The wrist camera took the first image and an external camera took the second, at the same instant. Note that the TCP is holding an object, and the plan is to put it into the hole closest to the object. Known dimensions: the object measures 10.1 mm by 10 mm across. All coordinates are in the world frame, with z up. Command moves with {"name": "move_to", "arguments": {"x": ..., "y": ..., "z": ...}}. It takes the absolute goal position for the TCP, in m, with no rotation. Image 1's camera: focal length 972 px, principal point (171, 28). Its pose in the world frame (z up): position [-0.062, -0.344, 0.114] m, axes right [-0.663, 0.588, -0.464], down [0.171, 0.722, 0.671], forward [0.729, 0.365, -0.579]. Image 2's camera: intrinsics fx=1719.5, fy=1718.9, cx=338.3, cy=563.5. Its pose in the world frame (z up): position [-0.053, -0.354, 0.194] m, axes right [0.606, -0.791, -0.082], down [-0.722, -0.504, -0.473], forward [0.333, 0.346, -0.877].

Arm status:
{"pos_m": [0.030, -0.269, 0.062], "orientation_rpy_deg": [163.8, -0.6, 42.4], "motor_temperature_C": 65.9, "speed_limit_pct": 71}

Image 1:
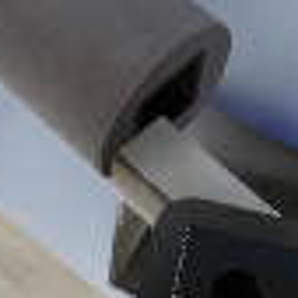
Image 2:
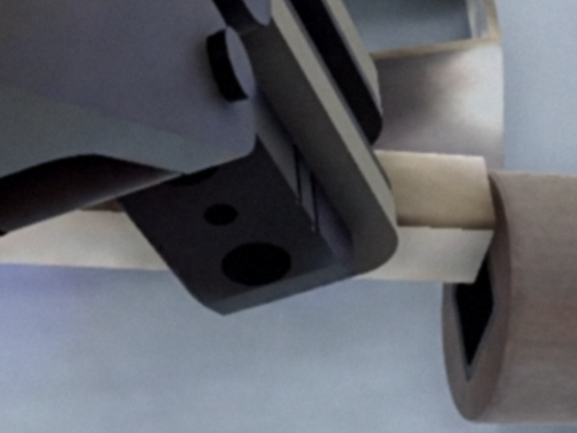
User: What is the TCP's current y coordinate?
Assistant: -0.269
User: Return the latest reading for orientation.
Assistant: [163.8, -0.6, 42.4]
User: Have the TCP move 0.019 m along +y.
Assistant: {"name": "move_to", "arguments": {"x": 0.030, "y": -0.250, "z": 0.062}}
